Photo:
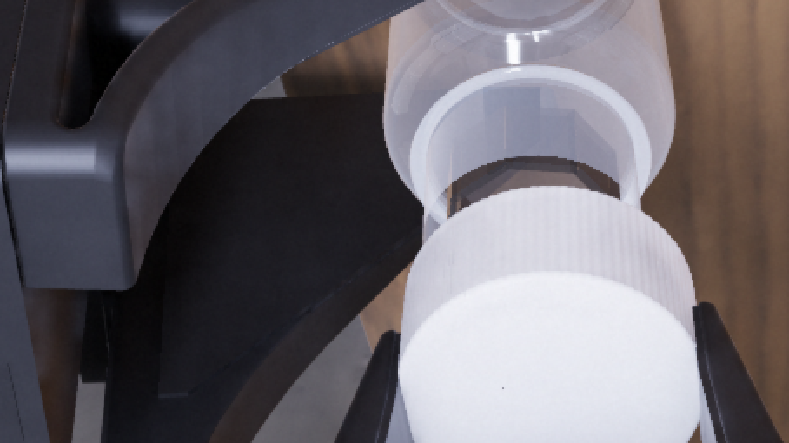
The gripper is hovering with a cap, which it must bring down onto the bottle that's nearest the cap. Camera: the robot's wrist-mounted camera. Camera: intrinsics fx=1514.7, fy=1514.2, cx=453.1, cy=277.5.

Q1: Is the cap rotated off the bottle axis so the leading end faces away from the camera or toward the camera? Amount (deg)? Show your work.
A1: Leading end at (548,304)
10 mm back along its center line: (549,355)
If it were straight, that would be at (551,362)
The difference has a component of 6.7 px toward the camera
At about 5.5 px/mm, that's 6.7 / 5.5 = 1.2 mm
Its back end leans asin(1.2 / 10) = 7° that way, so its leading end points away from the camera
So: 7° away

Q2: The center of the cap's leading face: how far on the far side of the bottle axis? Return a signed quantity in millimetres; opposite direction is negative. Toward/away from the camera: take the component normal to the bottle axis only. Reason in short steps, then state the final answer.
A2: Leading end at (548,304), bottle at (533,228)
Gap along the axis ≈ 25.9 mm
Pushed straight on, it lands at (541,174)
Its miss has a component of 54.2 px toward the camera
Scale that way ≈ 5.25 px/mm
Offset = 54.2 / 5.25 = 10.3 mm
So: -10.3

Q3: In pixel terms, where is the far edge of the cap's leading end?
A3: (553,411)

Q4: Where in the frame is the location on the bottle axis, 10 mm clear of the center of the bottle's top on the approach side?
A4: (535,276)

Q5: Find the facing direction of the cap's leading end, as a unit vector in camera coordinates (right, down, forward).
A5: [0.04, -0.61, 0.79]

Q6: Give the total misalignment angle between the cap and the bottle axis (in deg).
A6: 7
